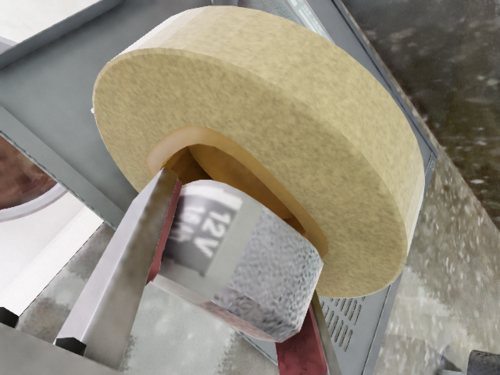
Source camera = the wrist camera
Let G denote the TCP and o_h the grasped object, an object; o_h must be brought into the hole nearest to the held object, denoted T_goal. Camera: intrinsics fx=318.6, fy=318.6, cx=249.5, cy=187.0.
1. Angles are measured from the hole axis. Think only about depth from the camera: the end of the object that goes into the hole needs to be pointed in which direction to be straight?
Away from the camera
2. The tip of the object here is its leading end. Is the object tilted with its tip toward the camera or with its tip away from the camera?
It's tilted 6.6° with its tip toward the camera.
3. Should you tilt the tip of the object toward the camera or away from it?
away
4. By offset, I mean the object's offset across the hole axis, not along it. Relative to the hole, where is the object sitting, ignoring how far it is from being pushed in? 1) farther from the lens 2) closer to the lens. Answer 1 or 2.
2
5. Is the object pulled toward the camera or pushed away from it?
pulled
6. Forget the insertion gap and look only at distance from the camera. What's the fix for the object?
Move it away from the camera.
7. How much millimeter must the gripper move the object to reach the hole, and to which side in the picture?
8.2 mm to the left
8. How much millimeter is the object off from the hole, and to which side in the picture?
8.2 mm to the right
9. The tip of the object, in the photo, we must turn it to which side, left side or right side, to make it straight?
right
